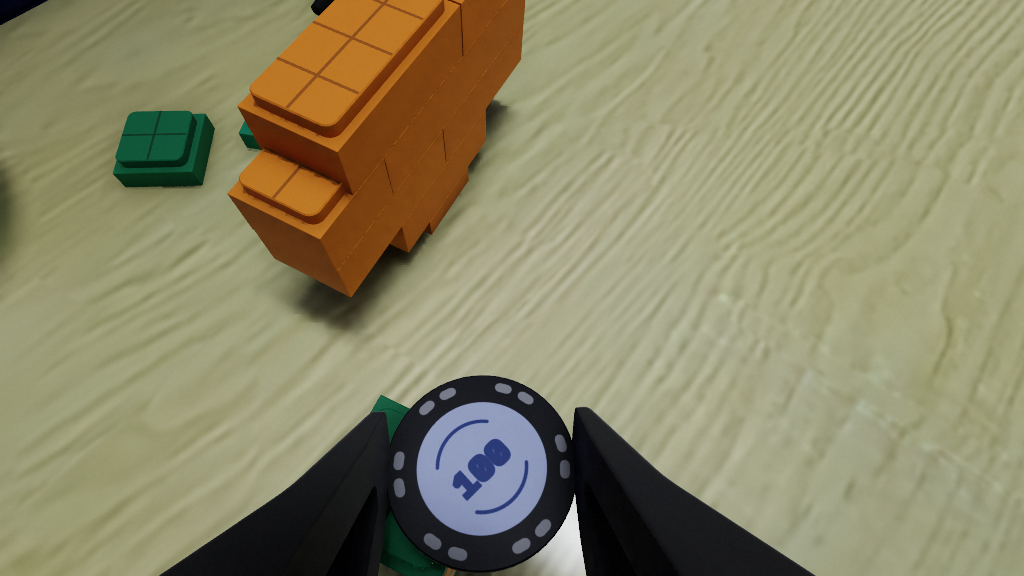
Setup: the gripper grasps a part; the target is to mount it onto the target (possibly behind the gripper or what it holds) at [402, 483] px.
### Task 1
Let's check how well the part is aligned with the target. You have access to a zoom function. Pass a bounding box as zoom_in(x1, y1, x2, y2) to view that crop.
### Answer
zoom_in(270, 6, 840, 576)
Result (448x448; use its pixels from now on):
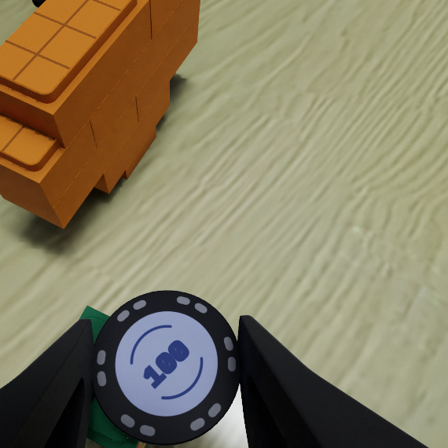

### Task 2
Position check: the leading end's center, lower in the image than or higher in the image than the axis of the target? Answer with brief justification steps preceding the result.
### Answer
Leading end at [166, 363], target at [104, 375]
Gap along the axis ≈ 4.5 mm
Pushed straight on, it lands at [166, 365]
Its miss has a component of 9.9 px toward the top of the picture
Scale that way ≈ 3.77 px/mm
Offset = 9.9 / 3.77 = 2.6 mm
=> Higher

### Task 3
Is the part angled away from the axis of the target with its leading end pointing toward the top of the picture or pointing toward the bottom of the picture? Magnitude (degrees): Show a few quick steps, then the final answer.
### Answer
Leading end at [166, 363]
10 mm back along its center line: [166, 354]
If it were straight, that would be at [166, 357]
The difference has a component of 3.3 px toward the top of the picture
At about 4.12 px/mm, that's 3.3 / 4.12 = 0.8 mm
Its tail end leans asin(0.8 / 10) = 5° that way, so its leading end points toward the bottom of the picture
=> 5 degrees down
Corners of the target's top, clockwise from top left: [87, 311], [168, 351], [123, 447], [35, 400]
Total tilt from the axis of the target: 5 degrees
